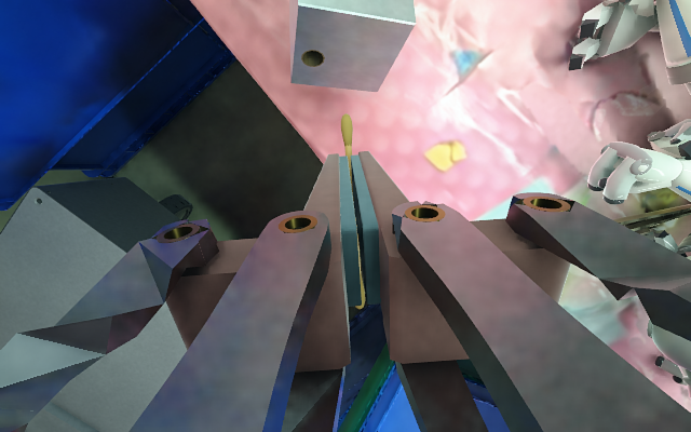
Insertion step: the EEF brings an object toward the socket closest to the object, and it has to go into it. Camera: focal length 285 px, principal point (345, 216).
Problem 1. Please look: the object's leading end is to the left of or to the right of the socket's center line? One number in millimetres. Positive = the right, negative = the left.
12
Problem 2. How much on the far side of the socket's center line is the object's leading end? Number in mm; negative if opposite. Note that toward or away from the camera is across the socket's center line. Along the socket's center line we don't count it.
4
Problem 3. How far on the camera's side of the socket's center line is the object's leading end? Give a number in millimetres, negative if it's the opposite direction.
-4
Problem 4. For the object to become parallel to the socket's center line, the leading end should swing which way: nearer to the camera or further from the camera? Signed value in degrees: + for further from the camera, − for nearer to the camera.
7
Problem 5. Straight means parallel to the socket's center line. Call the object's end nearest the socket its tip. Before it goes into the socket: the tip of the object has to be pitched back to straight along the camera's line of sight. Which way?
Away from the lens
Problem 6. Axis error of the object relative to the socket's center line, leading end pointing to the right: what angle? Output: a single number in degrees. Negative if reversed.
-1
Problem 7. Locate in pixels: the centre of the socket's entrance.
(313, 58)
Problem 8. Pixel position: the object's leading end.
(345, 114)
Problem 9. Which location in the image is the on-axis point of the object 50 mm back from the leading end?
(354, 237)
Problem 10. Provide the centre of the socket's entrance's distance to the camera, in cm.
13.4 cm
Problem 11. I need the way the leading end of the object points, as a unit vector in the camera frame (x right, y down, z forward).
[-0.07, -0.99, 0.07]
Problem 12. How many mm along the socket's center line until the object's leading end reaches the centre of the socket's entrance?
23 mm
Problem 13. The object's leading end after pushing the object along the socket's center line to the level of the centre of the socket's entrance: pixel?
(342, 64)
